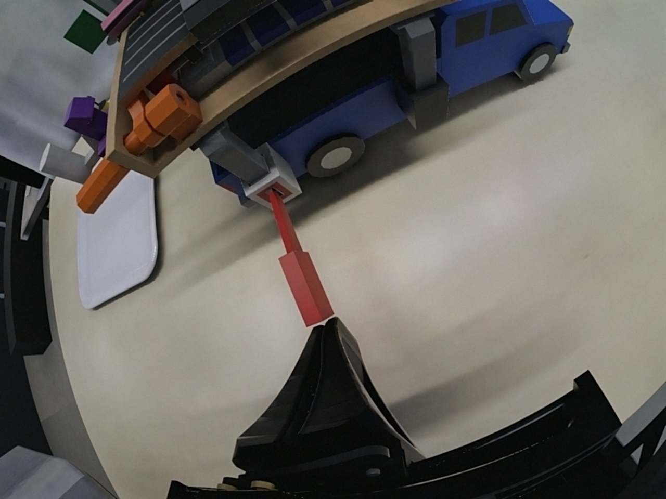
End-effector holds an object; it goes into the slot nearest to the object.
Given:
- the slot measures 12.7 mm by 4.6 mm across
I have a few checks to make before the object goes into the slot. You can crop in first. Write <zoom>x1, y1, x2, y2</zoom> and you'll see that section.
<zoom>230, 150, 330, 250</zoom>
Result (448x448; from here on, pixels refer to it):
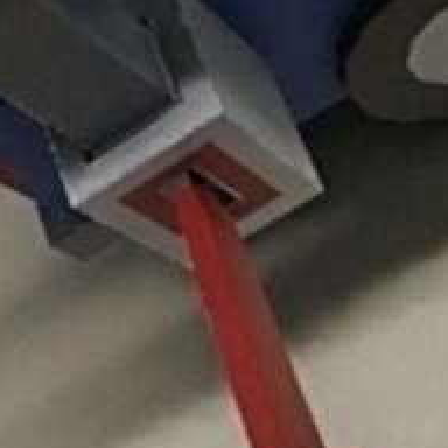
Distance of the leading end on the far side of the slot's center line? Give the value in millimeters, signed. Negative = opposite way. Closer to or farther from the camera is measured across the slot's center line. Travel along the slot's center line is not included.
-6.4
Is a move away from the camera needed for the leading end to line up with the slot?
Yes
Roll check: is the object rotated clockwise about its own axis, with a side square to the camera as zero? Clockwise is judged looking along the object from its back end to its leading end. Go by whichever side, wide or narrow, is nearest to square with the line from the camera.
No
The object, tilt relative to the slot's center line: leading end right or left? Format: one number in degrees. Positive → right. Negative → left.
-1
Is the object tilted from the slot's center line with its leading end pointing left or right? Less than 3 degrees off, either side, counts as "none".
none
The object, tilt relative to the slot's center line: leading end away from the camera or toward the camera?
Toward
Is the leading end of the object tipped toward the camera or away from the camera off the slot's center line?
Toward
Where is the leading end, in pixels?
(194, 191)
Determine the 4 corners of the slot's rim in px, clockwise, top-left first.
(160, 189), (193, 169), (243, 202), (211, 221)
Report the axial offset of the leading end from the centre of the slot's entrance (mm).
2.4
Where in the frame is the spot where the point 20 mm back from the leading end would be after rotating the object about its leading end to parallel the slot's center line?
(247, 333)
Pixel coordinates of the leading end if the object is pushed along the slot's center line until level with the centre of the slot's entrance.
(188, 175)
